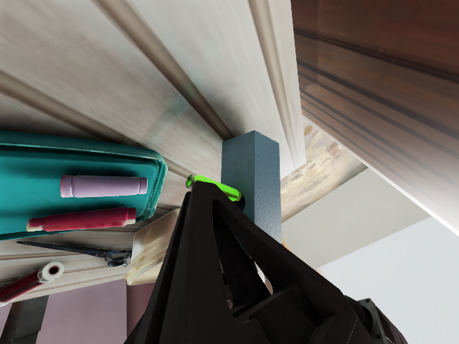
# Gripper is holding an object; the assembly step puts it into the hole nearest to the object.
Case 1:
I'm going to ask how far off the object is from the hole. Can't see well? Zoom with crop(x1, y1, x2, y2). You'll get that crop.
crop(190, 140, 290, 240)
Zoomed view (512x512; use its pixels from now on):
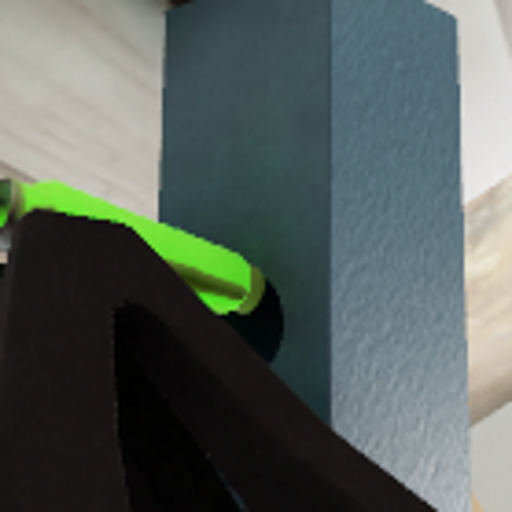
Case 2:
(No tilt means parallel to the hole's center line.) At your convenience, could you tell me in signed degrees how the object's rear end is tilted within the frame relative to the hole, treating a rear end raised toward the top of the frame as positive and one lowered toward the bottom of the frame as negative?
+12°
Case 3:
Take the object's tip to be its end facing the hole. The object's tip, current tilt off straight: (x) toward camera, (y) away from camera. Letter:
x
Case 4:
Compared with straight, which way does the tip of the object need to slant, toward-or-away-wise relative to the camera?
Away from the camera
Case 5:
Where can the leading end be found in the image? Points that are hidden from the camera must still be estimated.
(247, 289)
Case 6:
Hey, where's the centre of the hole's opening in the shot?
(246, 321)
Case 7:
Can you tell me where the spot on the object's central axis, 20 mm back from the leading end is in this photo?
(144, 256)
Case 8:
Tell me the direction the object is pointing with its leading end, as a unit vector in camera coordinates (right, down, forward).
[0.73, 0.33, 0.60]
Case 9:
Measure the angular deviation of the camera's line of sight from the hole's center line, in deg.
43 degrees
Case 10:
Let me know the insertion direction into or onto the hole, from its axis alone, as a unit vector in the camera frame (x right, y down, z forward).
[0.72, 0.13, 0.68]
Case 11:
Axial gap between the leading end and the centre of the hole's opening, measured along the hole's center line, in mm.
0.9 mm
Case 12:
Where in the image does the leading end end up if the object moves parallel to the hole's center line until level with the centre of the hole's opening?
(251, 289)
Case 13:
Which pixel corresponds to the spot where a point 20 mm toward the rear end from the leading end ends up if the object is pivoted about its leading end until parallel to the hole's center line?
(144, 287)
